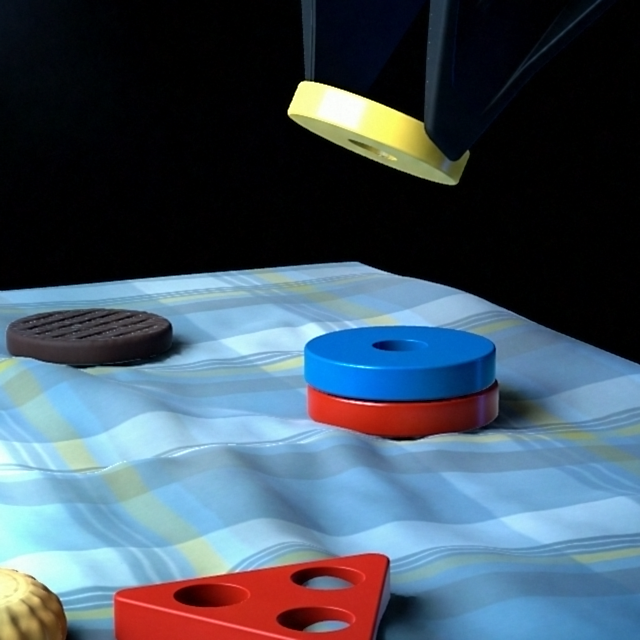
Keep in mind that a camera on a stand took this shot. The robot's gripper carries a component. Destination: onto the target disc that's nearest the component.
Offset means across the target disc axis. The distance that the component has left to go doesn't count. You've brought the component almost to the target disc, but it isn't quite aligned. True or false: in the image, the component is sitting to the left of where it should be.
True
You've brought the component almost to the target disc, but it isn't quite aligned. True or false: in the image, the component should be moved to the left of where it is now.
False
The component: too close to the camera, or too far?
Too far
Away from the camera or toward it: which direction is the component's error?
Away from the camera.
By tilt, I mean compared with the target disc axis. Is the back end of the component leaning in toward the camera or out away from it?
away
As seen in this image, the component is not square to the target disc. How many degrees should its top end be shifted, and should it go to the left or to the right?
23 degrees, to the left
